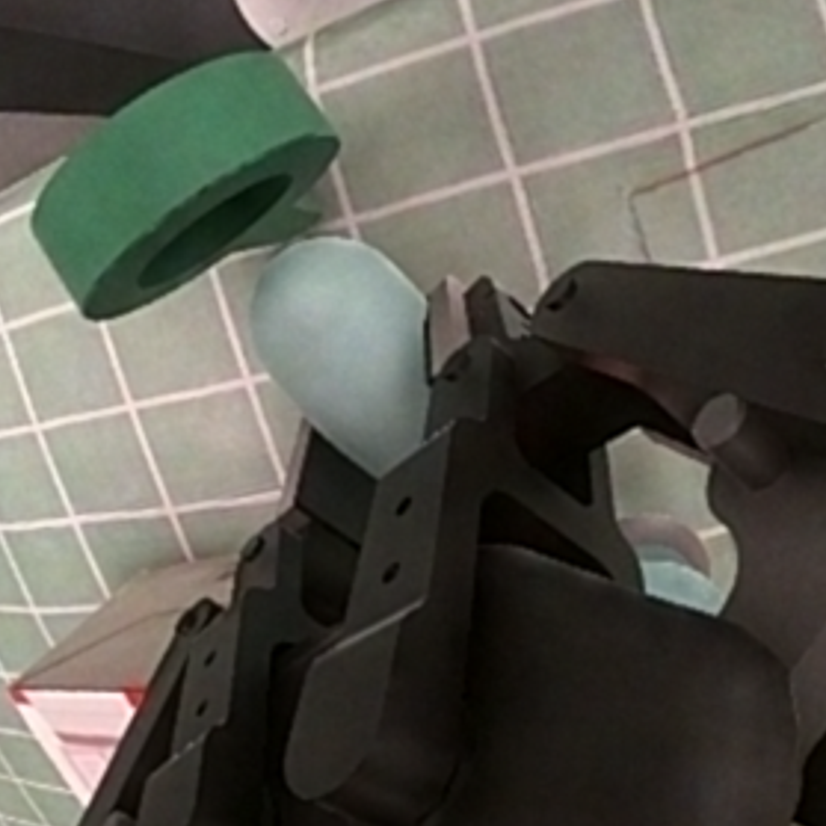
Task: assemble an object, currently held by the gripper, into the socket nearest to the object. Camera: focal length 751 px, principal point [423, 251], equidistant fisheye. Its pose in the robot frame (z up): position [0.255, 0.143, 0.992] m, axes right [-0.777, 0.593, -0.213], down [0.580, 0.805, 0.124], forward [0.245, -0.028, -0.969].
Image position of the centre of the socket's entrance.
[215, 232]

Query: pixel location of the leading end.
[275, 258]

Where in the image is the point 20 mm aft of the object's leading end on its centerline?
[344, 336]

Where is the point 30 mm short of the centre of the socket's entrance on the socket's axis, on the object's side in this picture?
[305, 359]

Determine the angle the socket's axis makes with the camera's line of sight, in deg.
78

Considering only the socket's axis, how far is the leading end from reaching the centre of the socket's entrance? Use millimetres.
11 mm

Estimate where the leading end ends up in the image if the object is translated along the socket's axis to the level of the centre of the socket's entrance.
[243, 212]

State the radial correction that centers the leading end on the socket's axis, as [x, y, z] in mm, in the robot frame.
[6.2, 0.0, 2.6]

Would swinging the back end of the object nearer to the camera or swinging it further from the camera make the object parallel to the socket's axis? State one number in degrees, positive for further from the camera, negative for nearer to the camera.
4

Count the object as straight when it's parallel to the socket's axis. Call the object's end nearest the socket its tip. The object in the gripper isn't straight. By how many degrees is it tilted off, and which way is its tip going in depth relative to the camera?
4°, tip away from the camera

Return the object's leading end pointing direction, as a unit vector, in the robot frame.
[0.11, -0.99, -0.03]

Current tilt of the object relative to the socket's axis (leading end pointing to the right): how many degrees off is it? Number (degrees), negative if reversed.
-5

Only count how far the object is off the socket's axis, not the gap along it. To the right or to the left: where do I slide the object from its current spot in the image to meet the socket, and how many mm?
To the left, 7 mm

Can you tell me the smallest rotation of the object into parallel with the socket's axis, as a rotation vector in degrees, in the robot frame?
[-2, 0, -7]
